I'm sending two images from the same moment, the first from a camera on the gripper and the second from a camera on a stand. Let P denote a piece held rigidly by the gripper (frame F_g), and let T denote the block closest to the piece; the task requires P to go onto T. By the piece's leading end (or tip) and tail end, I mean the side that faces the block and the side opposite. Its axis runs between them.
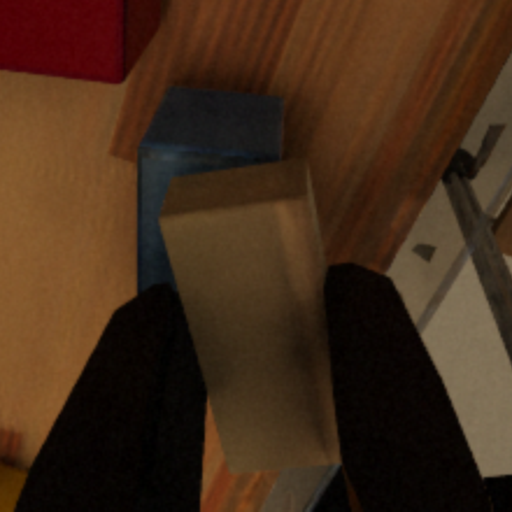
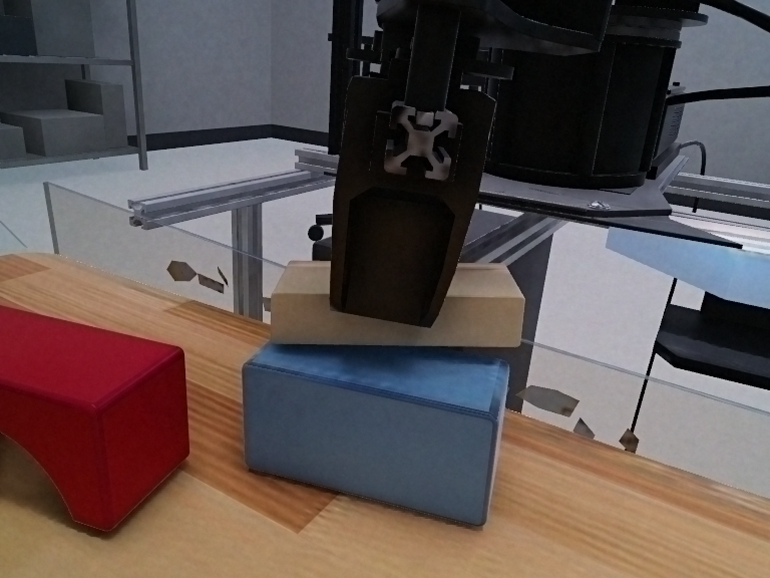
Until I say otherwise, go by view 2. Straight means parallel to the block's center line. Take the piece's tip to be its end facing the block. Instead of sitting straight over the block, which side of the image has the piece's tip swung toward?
Right

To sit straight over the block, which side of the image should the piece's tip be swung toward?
Left

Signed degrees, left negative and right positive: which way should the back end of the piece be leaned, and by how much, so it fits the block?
+3°

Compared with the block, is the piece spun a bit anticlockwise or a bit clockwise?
anticlockwise

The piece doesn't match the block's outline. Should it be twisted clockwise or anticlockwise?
clockwise

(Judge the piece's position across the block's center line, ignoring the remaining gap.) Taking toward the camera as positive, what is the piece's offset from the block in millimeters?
-13.5 mm

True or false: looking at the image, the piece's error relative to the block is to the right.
True

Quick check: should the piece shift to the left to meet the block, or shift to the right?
It should shift to the left.

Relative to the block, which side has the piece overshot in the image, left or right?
Right
